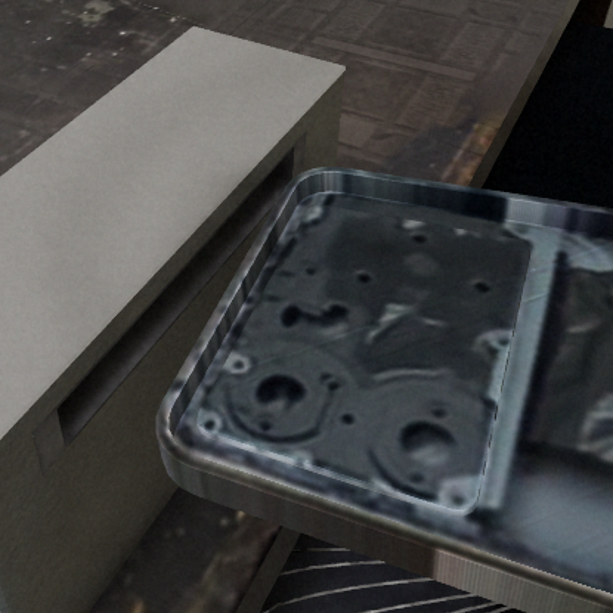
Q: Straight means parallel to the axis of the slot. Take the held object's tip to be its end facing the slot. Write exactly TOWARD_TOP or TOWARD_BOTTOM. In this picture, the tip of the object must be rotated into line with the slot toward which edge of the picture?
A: TOWARD_TOP

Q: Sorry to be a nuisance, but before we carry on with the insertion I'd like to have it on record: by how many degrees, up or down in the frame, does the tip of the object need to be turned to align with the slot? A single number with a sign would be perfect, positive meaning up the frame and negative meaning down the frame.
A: +9.7°

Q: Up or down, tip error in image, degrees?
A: Down 9.7°
